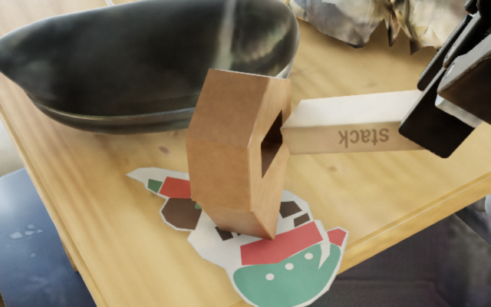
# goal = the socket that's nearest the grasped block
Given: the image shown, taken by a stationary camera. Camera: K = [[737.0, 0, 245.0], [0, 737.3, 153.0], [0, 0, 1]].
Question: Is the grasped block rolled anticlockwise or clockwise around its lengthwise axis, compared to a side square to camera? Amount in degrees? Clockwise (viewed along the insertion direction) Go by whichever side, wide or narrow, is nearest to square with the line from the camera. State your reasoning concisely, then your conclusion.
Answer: Across its leading end, its midline runs from (290, 113) to (300, 140)
Square to the camera, that would run from (294, 111) to (296, 142)
So it's rolled about 32° anticlockwise
So: 32 degrees anticlockwise

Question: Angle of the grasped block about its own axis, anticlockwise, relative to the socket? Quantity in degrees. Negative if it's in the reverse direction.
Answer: 2

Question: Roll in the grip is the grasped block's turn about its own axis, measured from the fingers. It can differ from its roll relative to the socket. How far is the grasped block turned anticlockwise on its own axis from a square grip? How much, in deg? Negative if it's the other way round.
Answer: -6

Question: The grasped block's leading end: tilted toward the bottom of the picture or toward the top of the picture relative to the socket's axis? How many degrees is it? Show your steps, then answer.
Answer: Leading end at (295, 127)
50 mm back along its center line: (401, 120)
If it were straight, that would be at (408, 145)
The difference has a component of 22.5 px toward the top of the picture
At about 2.41 px/mm, that's 22.5 / 2.41 = 9.3 mm
Its tail end leans asin(9.3 / 50) = 11° that way, so its leading end points toward the bottom of the picture
So: 11 degrees down

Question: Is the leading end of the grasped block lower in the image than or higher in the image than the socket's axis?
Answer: higher

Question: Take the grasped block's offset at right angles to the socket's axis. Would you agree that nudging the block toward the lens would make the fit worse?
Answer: No

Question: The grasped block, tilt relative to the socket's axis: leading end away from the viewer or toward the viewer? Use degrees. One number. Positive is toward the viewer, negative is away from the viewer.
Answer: -17

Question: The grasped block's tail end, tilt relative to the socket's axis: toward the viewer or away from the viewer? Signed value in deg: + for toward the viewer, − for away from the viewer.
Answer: 17

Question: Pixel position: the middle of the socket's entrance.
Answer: (272, 143)

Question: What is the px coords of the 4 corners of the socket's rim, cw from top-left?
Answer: (281, 108), (282, 143), (261, 179), (260, 143)

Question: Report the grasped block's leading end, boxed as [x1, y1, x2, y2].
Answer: [278, 99, 311, 155]

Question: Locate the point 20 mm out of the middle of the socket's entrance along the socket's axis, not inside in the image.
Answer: (316, 151)

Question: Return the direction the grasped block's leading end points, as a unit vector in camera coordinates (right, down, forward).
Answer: [-0.82, 0.03, 0.57]

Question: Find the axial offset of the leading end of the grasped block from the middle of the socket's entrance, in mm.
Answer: 6.0
